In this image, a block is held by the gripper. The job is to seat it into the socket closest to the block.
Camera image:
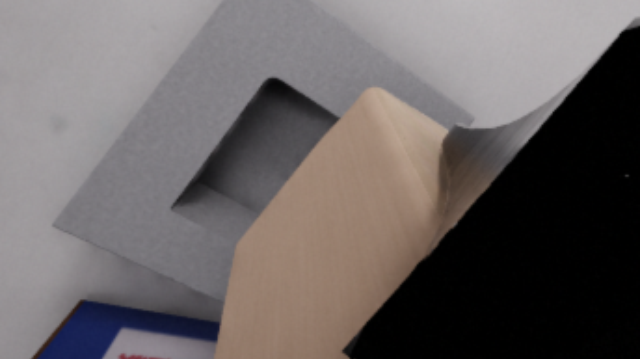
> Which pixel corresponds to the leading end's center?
(383, 203)
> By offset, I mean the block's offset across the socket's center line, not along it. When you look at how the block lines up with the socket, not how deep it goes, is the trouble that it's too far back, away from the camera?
No
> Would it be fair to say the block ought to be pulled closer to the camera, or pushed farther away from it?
pushed
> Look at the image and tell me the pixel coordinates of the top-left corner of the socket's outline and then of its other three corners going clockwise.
(270, 72), (398, 156), (310, 280), (169, 209)
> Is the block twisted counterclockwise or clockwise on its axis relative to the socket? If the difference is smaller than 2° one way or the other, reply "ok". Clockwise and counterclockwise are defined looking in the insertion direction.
ok
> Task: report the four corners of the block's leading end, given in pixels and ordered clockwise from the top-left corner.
(369, 76), (505, 169), (394, 297), (234, 244)
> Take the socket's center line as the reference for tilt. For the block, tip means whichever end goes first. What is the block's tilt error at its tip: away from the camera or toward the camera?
The tip is off by 15° toward the camera.
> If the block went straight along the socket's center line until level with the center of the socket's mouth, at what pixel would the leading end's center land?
(369, 161)
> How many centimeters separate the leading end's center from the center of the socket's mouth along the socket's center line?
3.5 cm
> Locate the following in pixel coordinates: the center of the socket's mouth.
(291, 181)
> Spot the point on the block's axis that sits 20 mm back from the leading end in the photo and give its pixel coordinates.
(402, 258)
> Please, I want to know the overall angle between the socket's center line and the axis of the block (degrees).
15°
